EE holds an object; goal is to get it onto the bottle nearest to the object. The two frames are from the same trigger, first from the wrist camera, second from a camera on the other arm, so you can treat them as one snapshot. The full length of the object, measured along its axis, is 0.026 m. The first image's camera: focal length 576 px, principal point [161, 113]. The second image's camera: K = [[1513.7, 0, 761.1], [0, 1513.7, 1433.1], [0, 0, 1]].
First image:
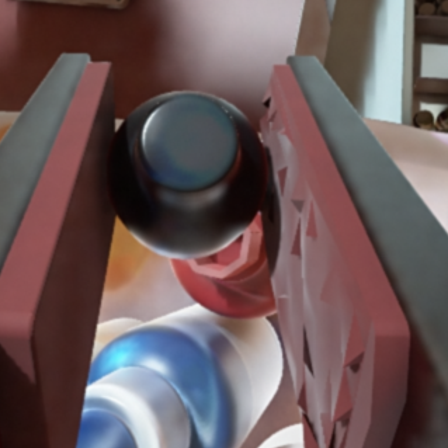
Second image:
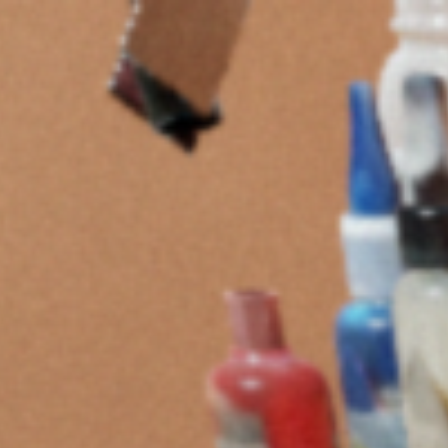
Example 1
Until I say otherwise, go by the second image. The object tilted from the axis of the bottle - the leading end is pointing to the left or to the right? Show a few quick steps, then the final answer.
Leading end at [188, 124]
10 mm back along its center line: [173, 76]
If it were straight, that would be at [178, 73]
The difference has a component of 5.3 px to the left
At about 3.97 px/mm, that's 5.3 / 3.97 = 1.3 mm
Its back end leans asin(1.3 / 10) = 7° that way, so its leading end points to the right
Answer: Right
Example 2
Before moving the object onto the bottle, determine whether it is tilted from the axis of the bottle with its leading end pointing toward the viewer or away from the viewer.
Toward
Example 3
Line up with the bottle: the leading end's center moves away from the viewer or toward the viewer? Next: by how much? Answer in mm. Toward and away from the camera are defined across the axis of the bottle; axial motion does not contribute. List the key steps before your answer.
The second image: leading end at [188, 124], bottle at [250, 294]
The first image: leading end at [184, 187], bottle at [214, 239]
Let g be the gap along the axis, d the offset away from the second image's camera, and s the offset to the right in the second image
s ≈ -8.0 mm
In the second image it looks 36.3 mm out along the axis: 0.99 g + 0.12 d = 36.3
In the first image it looks 3.9 mm out along the axis: 0.25 g - 0.94 d + 0.23 s = 3.9
Solving: g = 36.2 mm, d = 3.5 mm
Answer: 3.5 mm toward
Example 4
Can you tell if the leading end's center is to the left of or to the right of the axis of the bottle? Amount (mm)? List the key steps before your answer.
Leading end at [188, 124], bottle at [250, 294]
Gap along the axis ≈ 36.1 mm
Pushed straight on, it lands at [221, 293]
Its miss has a component of 29.4 px to the left
Scale that way ≈ 3.66 px/mm
Offset = 29.4 / 3.66 = 8.0 mm
Answer: 8.0 mm left
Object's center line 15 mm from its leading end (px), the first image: [186, 167]
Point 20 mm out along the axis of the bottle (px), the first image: [183, 239]
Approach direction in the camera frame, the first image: [0.34, 0.20, 0.92]
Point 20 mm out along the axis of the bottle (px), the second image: [234, 203]
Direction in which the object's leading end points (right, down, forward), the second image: [0.20, 0.85, 0.49]
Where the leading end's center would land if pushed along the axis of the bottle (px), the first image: [240, 203]
